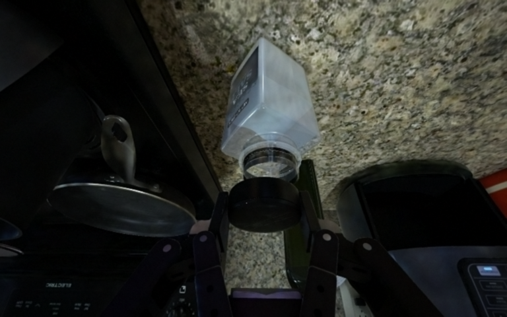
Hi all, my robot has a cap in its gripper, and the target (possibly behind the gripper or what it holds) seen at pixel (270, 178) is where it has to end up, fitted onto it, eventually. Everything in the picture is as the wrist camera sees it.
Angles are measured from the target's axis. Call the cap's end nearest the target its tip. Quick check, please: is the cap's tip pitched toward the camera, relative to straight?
No

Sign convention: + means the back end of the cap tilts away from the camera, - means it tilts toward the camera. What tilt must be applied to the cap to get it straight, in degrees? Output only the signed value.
+3.7

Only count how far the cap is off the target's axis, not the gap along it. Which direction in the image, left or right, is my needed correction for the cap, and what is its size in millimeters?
Right, 5 mm

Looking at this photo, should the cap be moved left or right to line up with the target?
It should be moved right.

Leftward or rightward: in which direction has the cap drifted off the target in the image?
Leftward
